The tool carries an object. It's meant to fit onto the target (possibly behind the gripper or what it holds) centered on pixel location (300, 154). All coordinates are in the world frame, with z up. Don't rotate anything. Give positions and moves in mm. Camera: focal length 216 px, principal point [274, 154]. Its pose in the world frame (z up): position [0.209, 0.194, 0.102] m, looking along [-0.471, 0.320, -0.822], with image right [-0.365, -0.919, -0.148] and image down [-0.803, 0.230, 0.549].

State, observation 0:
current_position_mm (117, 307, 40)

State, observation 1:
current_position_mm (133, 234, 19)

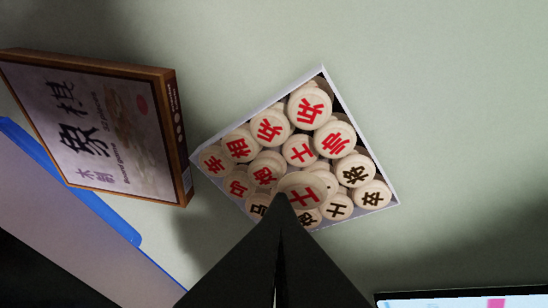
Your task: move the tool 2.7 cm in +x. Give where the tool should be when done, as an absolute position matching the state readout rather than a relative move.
(160, 234, 19)

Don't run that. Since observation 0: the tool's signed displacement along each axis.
(16, -73, -21)

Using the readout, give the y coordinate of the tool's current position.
234 mm

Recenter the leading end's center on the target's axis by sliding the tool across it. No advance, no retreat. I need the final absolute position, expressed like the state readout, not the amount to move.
(130, 238, 19)
